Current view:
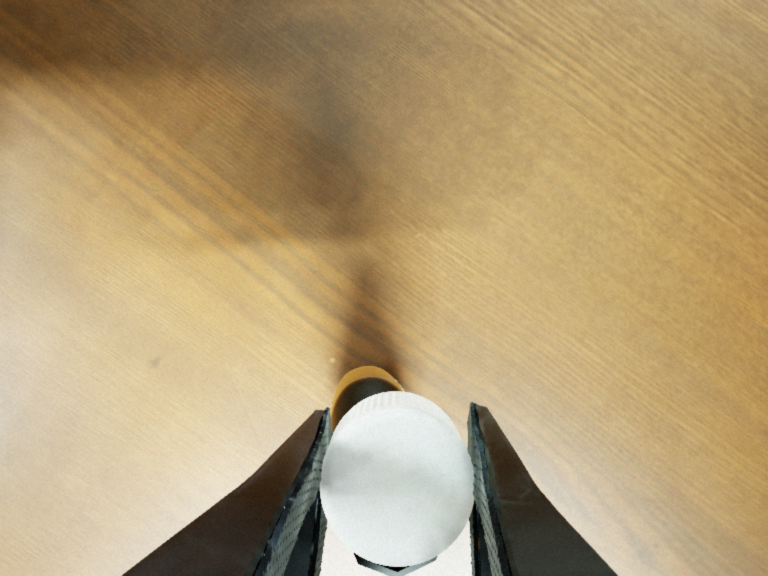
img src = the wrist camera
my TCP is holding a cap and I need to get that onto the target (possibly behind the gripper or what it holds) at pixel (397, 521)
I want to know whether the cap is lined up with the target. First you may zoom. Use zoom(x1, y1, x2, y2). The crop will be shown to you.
zoom(260, 246, 590, 576)
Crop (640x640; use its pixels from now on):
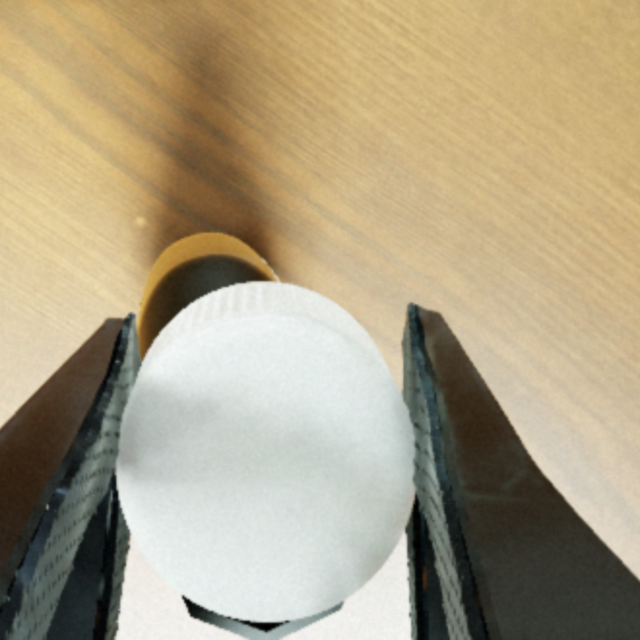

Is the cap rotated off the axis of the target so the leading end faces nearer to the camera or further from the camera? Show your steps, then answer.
Leading end at (264, 415)
10 mm back along its center line: (265, 444)
If it were straight, that would be at (274, 446)
The difference has a component of 3.8 px nearer to the camera
At about 9.81 px/mm, that's 3.8 / 9.81 = 0.4 mm
Its rear end leans asin(0.4 / 10) = 2° that way, so its leading end points further from the camera
So: further

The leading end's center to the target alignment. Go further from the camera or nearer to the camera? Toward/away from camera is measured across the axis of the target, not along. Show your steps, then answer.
Leading end at (264, 415), target at (266, 534)
Gap along the axis ≈ 3.7 mm
Pushed straight on, it lands at (260, 405)
Its miss has a component of 124.1 px nearer to the camera
Scale that way ≈ 8.56 px/mm
Offset = 124.1 / 8.56 = 14.5 mm
So: further

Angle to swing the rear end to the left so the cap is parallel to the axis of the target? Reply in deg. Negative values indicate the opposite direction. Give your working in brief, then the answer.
Leading end at (264, 415)
10 mm back along its center line: (265, 444)
If it were straight, that would be at (274, 446)
The difference has a component of 8.0 px to the left
At about 9.65 px/mm, that's 8.0 / 9.65 = 0.8 mm
Its rear end leans asin(0.8 / 10) = 5° that way, so its leading end points to the right
So: -5

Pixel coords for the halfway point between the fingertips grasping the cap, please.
(268, 367)

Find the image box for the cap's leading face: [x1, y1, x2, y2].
[132, 282, 395, 553]

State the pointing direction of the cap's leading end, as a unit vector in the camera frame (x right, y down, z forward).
[0.01, 0.09, 1.00]

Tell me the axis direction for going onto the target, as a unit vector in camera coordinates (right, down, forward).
[-0.08, 0.07, 0.99]

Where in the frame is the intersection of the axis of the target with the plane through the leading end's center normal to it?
(269, 549)
